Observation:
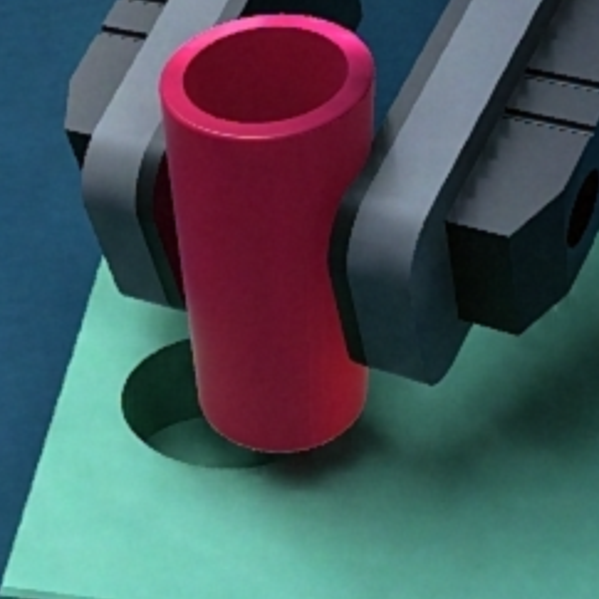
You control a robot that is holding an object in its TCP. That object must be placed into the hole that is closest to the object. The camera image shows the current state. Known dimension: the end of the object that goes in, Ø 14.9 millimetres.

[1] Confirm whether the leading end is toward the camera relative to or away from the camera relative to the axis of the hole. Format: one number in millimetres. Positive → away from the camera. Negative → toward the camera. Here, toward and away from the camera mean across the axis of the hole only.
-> -4.9
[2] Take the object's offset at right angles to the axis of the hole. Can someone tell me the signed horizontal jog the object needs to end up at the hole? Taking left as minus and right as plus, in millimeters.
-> -5.0 mm
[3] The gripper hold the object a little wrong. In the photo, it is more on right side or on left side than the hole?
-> Right side
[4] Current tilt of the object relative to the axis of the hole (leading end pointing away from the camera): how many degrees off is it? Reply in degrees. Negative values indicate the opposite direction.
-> 5
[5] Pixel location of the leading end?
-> x=282, y=398
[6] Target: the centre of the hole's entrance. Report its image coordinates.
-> x=226, y=398
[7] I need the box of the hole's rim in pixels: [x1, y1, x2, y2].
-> [120, 334, 334, 469]
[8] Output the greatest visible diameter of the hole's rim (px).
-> 213 px
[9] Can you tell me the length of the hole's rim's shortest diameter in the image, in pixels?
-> 134 px
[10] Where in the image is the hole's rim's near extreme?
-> x=223, y=469
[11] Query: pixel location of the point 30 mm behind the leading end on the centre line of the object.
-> x=267, y=131
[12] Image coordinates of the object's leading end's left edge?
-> x=199, y=400
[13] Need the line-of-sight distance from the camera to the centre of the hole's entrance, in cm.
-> 18.3 cm
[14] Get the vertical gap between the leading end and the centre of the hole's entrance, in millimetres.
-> 4.4 mm
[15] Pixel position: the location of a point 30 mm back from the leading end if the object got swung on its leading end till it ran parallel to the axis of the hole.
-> x=295, y=111
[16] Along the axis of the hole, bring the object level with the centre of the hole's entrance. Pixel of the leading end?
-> x=280, y=435
